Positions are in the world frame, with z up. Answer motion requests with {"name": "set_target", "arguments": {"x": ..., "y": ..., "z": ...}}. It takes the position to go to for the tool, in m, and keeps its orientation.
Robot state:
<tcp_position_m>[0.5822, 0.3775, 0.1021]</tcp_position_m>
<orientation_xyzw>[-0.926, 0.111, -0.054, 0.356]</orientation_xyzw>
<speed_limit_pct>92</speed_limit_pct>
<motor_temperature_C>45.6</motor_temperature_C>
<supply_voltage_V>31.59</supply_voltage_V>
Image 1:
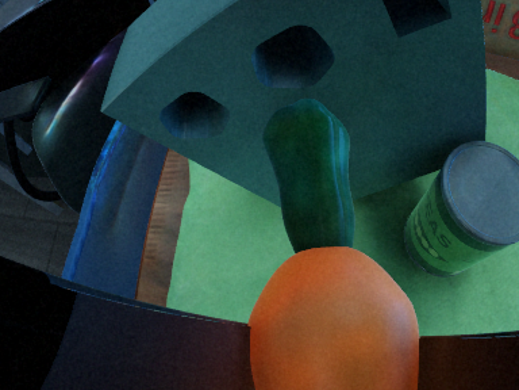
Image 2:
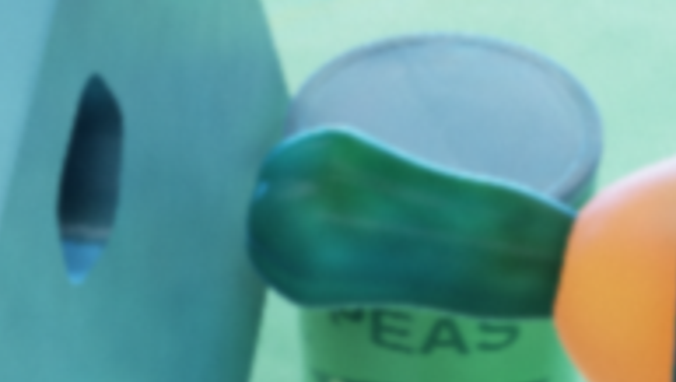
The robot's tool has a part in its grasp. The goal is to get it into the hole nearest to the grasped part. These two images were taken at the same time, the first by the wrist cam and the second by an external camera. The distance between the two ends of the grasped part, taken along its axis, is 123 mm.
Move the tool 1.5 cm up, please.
{"name": "set_target", "arguments": {"x": 0.5822, "y": 0.3775, "z": 0.1171}}
